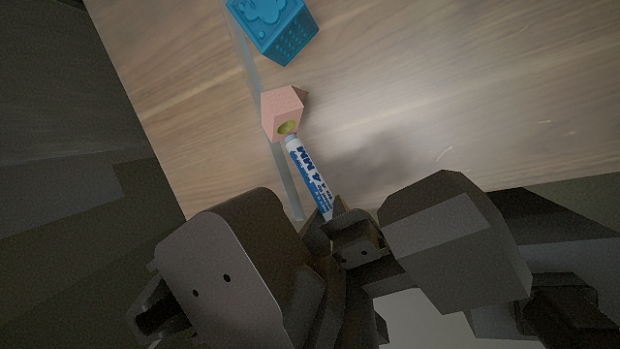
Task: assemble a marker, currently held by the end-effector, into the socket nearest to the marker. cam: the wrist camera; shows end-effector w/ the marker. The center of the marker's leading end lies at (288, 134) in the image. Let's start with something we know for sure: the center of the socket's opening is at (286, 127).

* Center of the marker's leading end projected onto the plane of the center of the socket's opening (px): (287, 133)
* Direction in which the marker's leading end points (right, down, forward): [-0.49, -0.86, 0.15]
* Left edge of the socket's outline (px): (277, 132)

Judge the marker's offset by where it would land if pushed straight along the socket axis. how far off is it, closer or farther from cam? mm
farther, 11.5 mm

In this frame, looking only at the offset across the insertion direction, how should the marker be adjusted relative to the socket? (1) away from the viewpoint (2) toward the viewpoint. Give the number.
2
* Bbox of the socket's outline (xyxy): [277, 121, 294, 133]
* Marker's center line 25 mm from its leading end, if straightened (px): (300, 155)
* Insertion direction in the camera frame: [-0.49, -0.84, 0.23]
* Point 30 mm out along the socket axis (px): (301, 153)

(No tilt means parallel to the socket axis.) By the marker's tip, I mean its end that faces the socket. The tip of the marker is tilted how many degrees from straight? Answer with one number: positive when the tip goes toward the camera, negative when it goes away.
+5°
